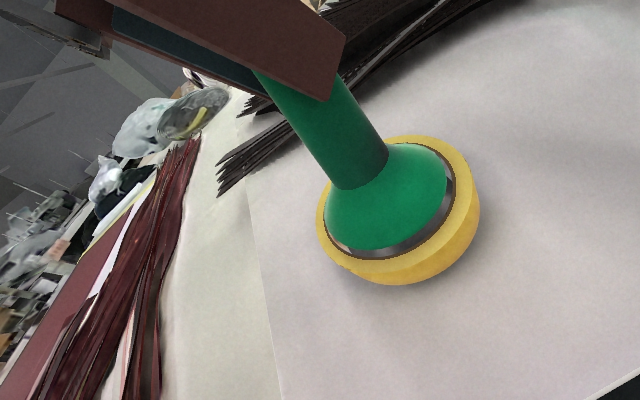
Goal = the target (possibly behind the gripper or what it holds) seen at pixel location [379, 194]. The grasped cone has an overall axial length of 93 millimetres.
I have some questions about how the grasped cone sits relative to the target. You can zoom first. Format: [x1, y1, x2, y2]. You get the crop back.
[260, 40, 510, 290]
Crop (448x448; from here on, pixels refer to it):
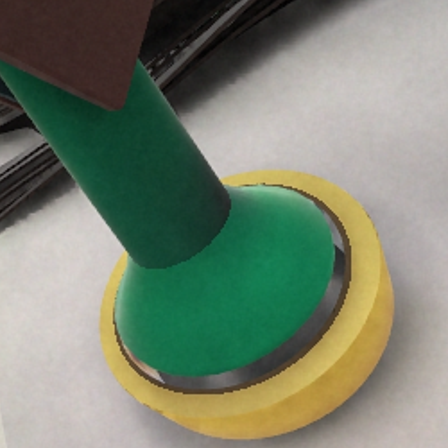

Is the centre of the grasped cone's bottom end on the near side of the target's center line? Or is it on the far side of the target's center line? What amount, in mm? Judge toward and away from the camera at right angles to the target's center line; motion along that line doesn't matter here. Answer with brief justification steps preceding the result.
Bottom at (212, 275), target at (214, 276)
Gap along the axis ≈ 5.7 mm
Pushed straight in, it lands at (220, 284)
Its miss has a component of 10.3 px to the near side
Scale that way ≈ 2.26 px/mm
Offset = 10.3 / 2.26 = 4.6 mm
So: Near side, 4.6 mm

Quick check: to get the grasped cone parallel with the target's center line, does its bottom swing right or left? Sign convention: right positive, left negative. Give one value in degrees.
+2

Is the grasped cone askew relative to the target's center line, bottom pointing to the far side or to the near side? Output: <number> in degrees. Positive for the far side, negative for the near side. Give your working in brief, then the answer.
If it were straight, the grasped cone would be seen about 45° from end-on
It's seen about 46° from end-on
Its back end leans 46 - 45 = 1° to the far side, so its bottom points to the near side
So: -1
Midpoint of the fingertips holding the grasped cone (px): (76, 61)
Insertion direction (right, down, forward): [0.59, 0.54, 0.61]
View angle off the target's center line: 44 deg
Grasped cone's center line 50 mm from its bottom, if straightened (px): (121, 160)
